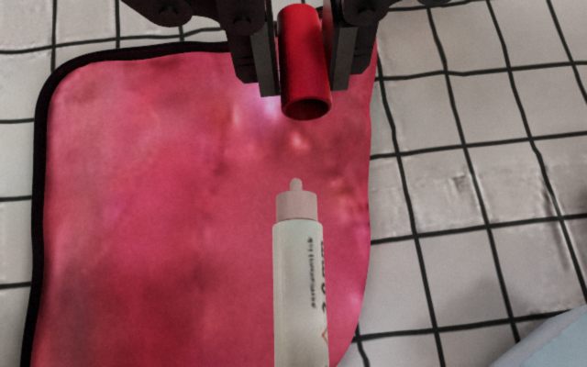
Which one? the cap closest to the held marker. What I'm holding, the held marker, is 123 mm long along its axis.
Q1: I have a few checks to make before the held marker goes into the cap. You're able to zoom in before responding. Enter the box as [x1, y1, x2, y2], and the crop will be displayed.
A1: [100, 37, 430, 367]
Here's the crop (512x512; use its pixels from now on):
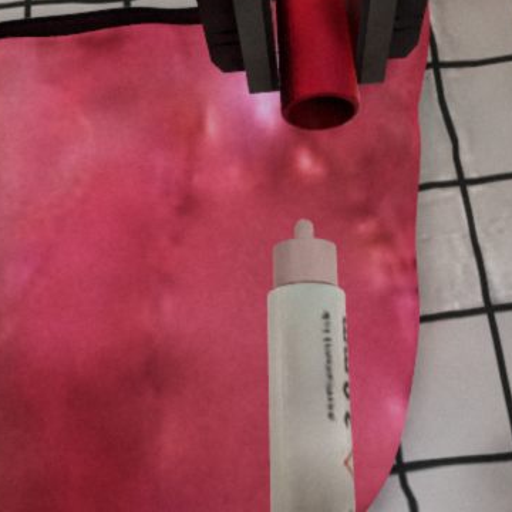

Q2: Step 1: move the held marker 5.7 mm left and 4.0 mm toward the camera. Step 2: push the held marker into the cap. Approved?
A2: Not yet. That move goes the wrong way. Tilt the held marker's back end 3° right, pivoting on its leading end. Move the held marker 5.7 mm right and 4.0 mm toward the camera. Then slide it straight in.

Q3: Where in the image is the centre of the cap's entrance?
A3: (321, 113)

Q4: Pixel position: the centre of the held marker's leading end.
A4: (303, 219)

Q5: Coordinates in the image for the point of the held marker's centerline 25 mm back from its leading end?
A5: (307, 342)

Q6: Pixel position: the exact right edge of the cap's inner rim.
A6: (355, 109)

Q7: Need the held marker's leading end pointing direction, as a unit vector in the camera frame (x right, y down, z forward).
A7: [-0.03, -0.94, 0.34]

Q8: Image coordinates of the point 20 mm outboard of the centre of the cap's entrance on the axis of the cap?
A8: (330, 202)

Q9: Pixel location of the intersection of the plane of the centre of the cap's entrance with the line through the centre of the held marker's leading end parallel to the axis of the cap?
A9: (294, 124)

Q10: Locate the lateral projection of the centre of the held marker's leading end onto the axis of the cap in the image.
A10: (331, 209)

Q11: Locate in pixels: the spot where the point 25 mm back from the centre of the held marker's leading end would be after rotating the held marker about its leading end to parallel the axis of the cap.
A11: (314, 341)
